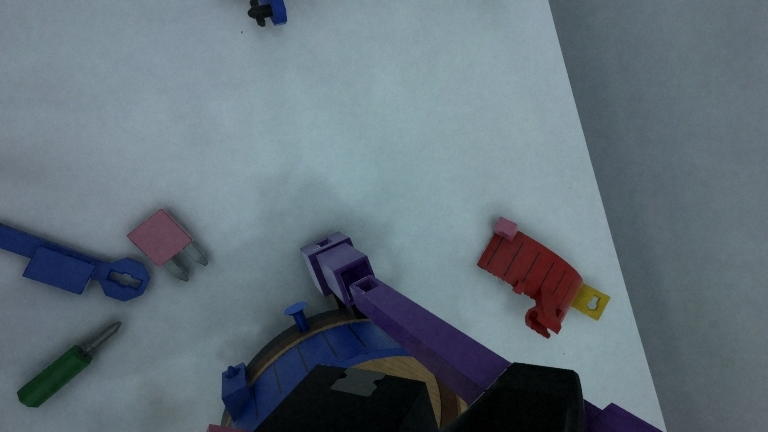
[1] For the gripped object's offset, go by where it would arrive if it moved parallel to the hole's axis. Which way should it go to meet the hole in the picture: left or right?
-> Right
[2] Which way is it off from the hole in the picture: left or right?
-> Left
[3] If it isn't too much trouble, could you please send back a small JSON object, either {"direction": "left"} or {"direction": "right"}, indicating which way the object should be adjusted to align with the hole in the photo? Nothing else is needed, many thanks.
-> {"direction": "right"}
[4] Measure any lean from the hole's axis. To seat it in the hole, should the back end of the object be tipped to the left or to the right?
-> left
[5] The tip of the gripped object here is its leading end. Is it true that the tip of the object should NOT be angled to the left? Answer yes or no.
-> yes
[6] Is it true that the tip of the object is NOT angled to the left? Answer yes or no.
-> no
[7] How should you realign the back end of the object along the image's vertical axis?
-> Tilt it up
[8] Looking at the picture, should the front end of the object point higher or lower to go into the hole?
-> lower
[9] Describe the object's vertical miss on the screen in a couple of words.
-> Too far down
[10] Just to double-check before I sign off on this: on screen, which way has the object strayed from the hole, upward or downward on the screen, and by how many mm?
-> Downward, 1.8 mm
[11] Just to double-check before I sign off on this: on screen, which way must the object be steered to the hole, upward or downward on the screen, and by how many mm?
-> Upward, 1.8 mm
